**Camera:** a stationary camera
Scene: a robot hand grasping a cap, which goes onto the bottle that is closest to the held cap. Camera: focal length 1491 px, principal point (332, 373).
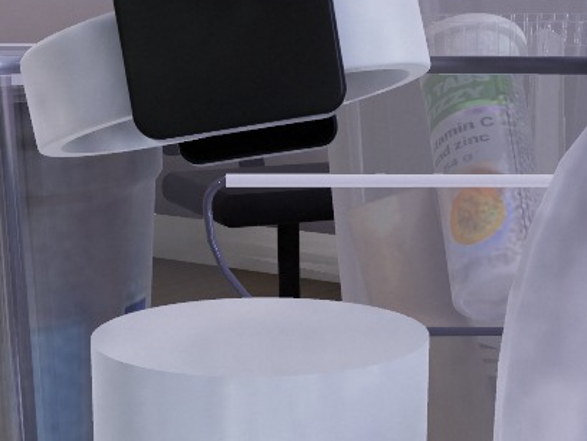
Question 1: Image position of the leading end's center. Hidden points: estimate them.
(236, 113)

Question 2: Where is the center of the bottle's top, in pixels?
(260, 331)

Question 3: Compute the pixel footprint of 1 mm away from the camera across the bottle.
1.9

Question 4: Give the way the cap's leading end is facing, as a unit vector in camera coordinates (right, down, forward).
[0.21, 0.97, 0.08]

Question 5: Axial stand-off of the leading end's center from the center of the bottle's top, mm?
25.9 mm

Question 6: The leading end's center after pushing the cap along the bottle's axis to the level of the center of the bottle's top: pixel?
(242, 328)

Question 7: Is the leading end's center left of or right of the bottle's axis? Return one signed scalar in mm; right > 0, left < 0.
-2.2

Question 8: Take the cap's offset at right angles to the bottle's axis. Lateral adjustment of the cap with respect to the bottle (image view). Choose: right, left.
Right

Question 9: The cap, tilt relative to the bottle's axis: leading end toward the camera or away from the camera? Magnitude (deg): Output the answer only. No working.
toward, 11 degrees

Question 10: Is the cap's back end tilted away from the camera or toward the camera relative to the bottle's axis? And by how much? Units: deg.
away, 11 degrees

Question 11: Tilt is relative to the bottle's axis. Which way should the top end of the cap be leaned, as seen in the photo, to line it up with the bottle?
Right

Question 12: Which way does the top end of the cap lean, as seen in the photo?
Left

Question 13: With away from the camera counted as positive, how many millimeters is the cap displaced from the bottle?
1.5 mm

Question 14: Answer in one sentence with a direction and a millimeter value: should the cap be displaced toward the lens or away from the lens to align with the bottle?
It should be displaced 1.5 mm toward the lens.
